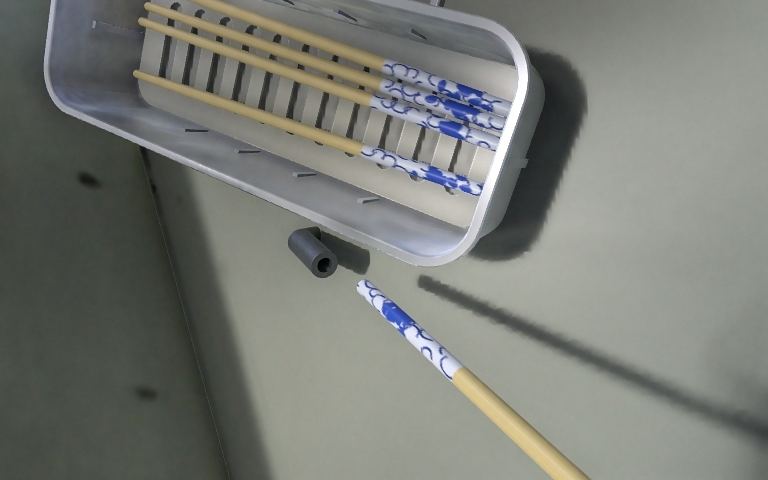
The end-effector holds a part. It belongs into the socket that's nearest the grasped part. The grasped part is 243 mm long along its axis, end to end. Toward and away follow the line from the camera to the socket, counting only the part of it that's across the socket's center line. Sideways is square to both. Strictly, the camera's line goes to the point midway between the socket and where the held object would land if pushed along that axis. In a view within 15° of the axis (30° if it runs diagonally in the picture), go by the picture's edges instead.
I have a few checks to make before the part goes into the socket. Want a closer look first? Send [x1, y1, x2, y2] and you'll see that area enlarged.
[300, 210, 420, 330]
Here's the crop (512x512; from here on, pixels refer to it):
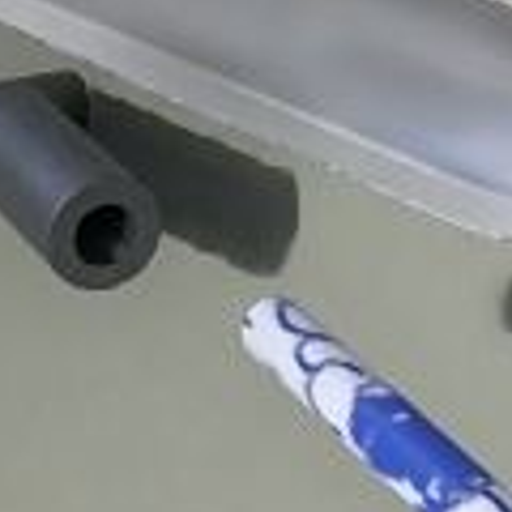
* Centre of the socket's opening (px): [105, 235]
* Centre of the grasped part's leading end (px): [269, 323]
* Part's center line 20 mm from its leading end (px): [359, 406]
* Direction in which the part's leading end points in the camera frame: [-0.47, -0.34, 0.81]
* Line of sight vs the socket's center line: 32°
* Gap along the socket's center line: 32 mm
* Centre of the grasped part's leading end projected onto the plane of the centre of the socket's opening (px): [146, 209]
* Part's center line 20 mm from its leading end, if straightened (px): [358, 405]
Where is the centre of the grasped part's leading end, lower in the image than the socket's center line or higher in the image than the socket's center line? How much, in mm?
5 mm higher
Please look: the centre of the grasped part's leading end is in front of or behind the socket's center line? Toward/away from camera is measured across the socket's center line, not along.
Behind
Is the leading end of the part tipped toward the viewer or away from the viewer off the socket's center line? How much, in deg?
0°
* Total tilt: 0°
